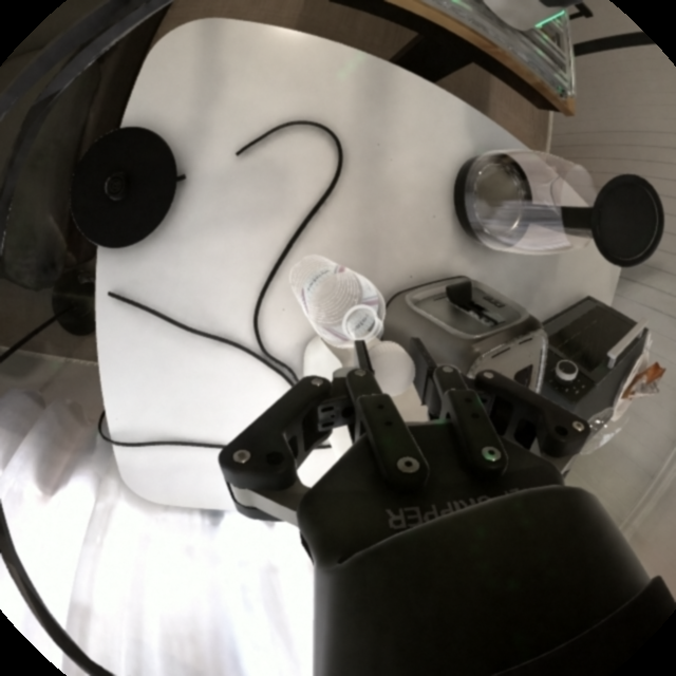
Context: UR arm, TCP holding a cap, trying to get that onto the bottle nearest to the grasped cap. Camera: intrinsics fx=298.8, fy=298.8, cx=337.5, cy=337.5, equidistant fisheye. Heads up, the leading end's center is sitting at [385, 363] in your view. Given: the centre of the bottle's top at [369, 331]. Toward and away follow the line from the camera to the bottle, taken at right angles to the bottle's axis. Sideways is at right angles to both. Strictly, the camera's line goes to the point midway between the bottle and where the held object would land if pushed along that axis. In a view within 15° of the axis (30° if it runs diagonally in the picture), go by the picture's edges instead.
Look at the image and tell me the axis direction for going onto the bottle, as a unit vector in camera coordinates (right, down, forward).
[-0.28, -0.38, 0.88]
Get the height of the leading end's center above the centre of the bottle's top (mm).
38.3 mm
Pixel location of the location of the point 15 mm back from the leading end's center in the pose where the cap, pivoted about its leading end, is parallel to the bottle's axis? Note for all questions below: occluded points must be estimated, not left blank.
[396, 376]
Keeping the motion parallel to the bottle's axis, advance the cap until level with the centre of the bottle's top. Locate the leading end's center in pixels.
[362, 339]
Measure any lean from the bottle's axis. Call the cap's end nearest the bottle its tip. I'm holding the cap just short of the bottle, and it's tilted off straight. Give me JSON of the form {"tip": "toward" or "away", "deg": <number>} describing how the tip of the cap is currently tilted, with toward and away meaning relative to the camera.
{"tip": "away", "deg": 17}
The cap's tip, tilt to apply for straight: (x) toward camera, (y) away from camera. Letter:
x
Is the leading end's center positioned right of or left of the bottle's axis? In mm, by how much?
Left, 7.0 mm
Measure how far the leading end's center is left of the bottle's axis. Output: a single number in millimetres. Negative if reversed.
7.0
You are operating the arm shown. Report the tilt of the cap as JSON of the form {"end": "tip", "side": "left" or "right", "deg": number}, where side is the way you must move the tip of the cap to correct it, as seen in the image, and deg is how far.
{"end": "tip", "side": "left", "deg": 4}
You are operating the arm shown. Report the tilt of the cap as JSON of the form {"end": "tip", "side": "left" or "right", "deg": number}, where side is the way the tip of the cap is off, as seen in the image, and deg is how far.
{"end": "tip", "side": "right", "deg": 4}
